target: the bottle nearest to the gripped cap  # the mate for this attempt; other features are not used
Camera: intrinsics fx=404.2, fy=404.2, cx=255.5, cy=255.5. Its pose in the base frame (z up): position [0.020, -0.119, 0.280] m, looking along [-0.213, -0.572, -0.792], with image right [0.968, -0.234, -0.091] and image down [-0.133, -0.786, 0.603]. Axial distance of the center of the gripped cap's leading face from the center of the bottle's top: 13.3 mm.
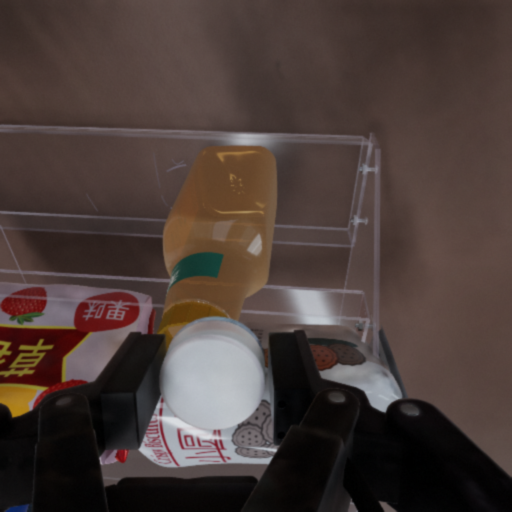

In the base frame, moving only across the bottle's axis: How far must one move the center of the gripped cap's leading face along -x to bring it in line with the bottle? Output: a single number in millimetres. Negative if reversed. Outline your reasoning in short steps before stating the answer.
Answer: Move right ≈ -11.1 mm, along [0.89, -0.45, 0.00]
Move farther from the camera ≈ 12.1 mm, along [-0.45, -0.89, 0.00]
x: -11.1 × 0.89 + 12.1 × -0.45 = -15.3 mm
Answer: 15.3
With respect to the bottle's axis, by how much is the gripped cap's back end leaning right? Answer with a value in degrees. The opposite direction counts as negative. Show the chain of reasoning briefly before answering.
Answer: Leading end at (215, 361)
10 mm back along its center line: (213, 374)
If it were straight, that would be at (211, 383)
The difference has a component of 0.1 px right
At about 2.66 px/mm, that's 0.1 / 2.66 = 0.0 mm
Its back end leans asin(0.0 / 10) = 0° that way
Answer: 0
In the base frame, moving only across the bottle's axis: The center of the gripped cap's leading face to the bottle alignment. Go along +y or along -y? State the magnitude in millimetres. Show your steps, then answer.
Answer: Move right ≈ -11.1 mm, along [0.89, -0.45, 0.00]
Move farther from the camera ≈ 12.1 mm, along [-0.45, -0.89, 0.00]
y: -11.1 × -0.45 + 12.1 × -0.89 = -5.8 mm
Answer: -y, 5.8 mm
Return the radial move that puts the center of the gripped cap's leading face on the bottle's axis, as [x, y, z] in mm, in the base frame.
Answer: [-15.4, -5.8, 0.0]
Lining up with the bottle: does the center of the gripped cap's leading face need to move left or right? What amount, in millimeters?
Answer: Left, 11.1 mm
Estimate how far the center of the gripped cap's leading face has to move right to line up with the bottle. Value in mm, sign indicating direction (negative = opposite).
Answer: -11.1
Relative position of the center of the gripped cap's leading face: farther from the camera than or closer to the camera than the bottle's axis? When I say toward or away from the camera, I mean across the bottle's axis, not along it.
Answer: Closer
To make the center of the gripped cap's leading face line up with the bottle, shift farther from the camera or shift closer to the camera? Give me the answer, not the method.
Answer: Farther
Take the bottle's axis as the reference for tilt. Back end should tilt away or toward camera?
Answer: away
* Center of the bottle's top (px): (191, 348)
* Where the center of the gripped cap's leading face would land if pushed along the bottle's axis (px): (221, 336)
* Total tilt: 25 deg
